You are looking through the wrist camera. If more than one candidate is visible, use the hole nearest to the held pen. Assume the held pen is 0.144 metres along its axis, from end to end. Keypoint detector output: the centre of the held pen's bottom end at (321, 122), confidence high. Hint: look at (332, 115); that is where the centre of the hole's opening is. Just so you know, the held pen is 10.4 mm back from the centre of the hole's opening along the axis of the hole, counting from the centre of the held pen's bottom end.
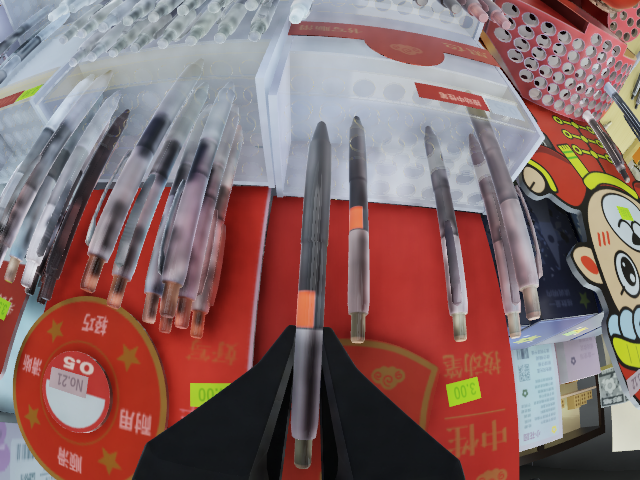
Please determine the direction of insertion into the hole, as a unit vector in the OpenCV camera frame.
[0.04, -0.86, 0.51]
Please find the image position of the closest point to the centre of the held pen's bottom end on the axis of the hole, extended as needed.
(331, 128)
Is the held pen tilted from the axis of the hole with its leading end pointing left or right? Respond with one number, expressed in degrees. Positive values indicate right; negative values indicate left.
0
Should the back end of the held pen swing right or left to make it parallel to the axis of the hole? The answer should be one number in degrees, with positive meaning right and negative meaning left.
0
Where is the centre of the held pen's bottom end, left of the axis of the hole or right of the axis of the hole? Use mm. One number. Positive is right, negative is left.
-4.9
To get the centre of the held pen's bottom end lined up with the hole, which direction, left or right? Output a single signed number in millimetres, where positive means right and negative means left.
4.9
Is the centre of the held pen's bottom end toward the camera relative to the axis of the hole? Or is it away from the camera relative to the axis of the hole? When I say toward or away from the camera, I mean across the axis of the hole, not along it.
Toward
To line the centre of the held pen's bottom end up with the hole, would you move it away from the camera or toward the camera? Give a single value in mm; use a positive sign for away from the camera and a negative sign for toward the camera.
3.1
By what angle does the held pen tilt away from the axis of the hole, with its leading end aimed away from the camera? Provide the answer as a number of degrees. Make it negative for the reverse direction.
-14
